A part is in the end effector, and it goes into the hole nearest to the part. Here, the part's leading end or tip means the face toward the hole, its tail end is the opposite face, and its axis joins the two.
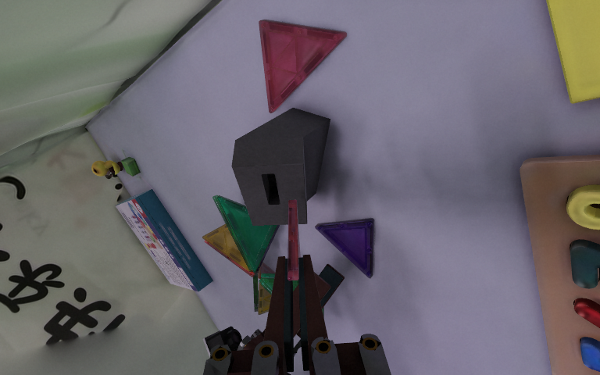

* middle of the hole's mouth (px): (271, 190)
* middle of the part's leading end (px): (292, 199)
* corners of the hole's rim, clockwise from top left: (261, 174), (274, 173), (280, 204), (268, 204)
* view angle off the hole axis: 56.1°
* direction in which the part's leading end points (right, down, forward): [-0.05, -0.97, 0.22]
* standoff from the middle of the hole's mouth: 0.010 m
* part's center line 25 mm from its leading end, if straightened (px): (292, 231)
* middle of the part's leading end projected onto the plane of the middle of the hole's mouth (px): (292, 188)

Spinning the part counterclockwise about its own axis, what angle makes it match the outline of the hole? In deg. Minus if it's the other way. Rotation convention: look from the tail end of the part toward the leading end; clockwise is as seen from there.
1.1

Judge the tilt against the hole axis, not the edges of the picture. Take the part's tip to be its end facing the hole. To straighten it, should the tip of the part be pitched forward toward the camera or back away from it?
The tip should be pitched back away from the camera.

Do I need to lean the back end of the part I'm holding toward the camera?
Yes.

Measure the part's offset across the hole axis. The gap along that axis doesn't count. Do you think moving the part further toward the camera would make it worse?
Yes

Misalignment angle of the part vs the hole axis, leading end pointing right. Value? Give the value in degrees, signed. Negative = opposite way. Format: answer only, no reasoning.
-3.8

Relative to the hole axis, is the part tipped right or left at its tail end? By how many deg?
3.8° right

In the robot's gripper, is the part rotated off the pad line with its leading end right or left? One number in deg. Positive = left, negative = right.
-0.9
